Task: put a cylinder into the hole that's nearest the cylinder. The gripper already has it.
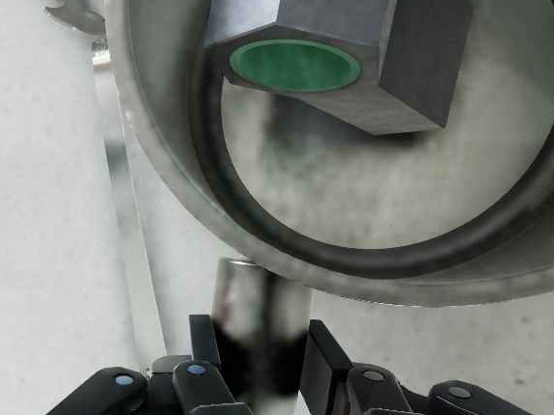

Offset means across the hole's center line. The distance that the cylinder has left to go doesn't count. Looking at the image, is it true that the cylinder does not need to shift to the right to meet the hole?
Yes

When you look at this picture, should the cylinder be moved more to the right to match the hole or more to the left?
left

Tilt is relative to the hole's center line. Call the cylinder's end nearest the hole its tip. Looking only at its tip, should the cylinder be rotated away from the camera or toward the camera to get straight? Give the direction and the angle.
Away from the camera, 4°

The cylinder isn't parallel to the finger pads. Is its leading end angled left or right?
right

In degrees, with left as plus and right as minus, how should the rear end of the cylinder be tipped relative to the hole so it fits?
+3°

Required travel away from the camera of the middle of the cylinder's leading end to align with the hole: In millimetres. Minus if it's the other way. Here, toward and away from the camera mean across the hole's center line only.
7.5

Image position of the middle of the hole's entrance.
(292, 68)

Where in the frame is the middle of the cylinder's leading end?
(267, 260)

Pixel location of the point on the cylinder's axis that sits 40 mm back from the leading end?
(250, 380)

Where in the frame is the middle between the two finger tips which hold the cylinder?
(250, 342)

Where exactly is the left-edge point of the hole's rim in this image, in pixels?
(237, 63)

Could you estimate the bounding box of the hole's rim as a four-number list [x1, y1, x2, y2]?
[237, 43, 351, 89]

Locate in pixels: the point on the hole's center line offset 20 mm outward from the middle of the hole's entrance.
(280, 133)

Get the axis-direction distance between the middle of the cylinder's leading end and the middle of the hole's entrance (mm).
61.0 mm

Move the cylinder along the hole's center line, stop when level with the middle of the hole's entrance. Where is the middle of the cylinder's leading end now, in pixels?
(307, 60)
